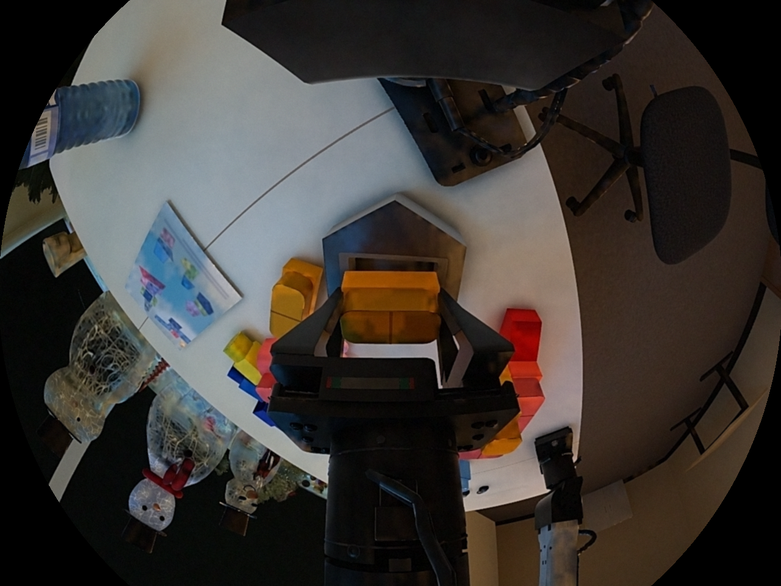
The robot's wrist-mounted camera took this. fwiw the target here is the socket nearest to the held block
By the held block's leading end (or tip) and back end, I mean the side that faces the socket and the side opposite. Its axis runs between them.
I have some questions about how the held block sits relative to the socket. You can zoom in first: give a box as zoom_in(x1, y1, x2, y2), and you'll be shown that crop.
zoom_in(300, 190, 470, 360)
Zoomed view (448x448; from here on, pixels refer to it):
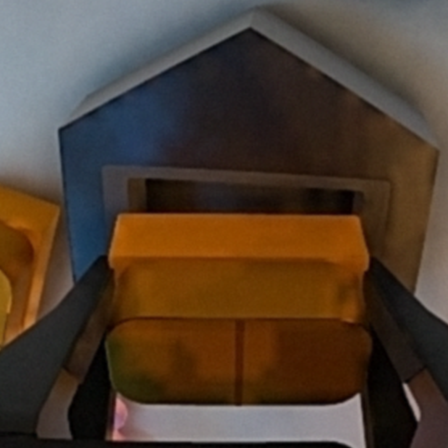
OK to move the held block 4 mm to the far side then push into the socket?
No. That move goes the wrong way. Tilt the held block's back end 6° left and 5° to the near side, pivoting on its leading end. Move the held block 4 mm to the near side. Then push it straight in.
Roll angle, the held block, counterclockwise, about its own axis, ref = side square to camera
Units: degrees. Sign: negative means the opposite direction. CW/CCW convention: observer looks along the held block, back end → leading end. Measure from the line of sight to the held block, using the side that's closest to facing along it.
-1
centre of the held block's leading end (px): (237, 261)
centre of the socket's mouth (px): (242, 235)
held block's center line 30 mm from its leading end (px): (238, 337)
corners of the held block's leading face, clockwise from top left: (117, 212), (359, 215), (346, 306), (127, 304)
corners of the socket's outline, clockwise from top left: (126, 177), (364, 191), (351, 291), (132, 276)
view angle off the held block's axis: 37°
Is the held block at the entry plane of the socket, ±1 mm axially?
no
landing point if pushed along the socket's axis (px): (240, 248)
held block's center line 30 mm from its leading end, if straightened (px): (227, 328)
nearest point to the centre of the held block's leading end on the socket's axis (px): (240, 249)
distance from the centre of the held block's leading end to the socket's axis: 4 mm
